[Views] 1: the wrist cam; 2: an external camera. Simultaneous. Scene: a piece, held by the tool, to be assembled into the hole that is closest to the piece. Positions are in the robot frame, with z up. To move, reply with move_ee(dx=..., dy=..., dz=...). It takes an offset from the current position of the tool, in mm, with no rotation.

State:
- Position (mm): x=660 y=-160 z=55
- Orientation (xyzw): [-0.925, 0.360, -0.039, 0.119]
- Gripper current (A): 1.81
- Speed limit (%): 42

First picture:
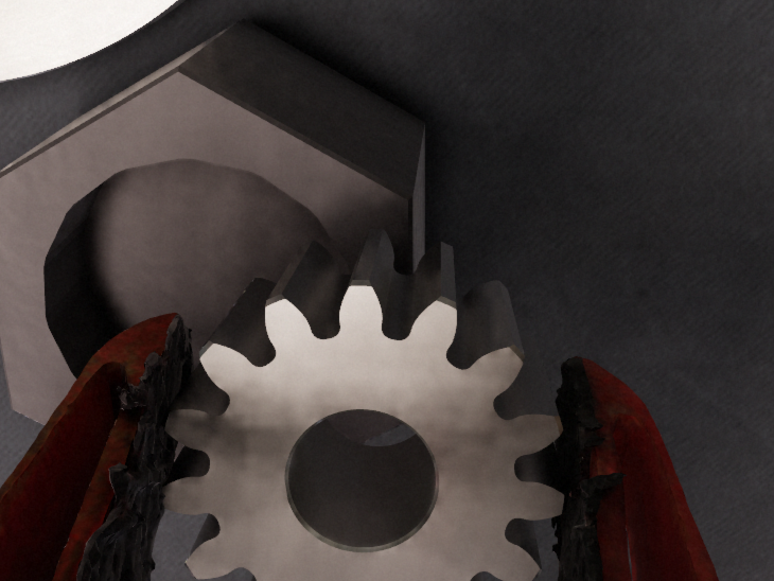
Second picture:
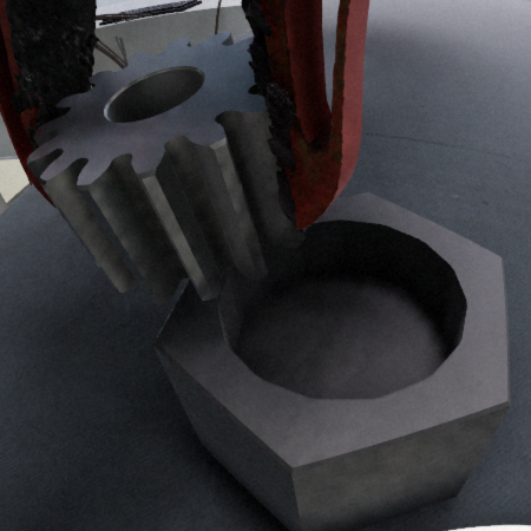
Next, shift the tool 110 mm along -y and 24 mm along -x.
move_ee(dx=-24, dy=-110, dz=0)
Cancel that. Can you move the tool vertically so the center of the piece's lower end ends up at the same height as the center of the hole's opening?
move_ee(dx=0, dy=0, dz=-13)
